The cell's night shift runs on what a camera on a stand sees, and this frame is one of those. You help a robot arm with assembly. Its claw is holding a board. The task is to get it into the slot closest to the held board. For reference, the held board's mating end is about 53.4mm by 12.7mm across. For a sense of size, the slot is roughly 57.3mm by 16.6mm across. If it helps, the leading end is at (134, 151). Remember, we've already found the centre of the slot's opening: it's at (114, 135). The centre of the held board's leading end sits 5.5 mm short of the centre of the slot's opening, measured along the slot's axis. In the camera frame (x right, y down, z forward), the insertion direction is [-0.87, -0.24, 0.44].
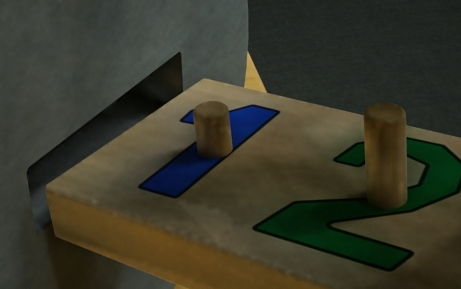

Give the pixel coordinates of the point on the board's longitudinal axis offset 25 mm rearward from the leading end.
(225, 178)
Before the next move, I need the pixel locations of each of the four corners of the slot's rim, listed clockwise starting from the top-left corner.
(25, 169), (181, 50), (184, 109), (36, 236)
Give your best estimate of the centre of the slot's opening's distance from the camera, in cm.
20.8 cm
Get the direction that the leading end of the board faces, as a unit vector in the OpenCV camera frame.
[-0.81, -0.20, 0.56]
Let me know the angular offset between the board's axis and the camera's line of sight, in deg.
52
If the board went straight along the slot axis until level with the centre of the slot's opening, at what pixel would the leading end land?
(113, 144)
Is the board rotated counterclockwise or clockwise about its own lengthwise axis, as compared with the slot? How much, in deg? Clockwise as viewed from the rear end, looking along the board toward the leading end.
0°
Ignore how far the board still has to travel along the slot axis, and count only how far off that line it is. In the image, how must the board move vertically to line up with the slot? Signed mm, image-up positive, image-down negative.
+2.0 mm
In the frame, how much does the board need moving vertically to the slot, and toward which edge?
2.0 mm, toward the top edge
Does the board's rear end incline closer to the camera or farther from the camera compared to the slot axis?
closer
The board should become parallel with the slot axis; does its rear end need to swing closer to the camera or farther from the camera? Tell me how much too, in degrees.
8° farther
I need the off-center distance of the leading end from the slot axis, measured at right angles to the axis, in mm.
2.1
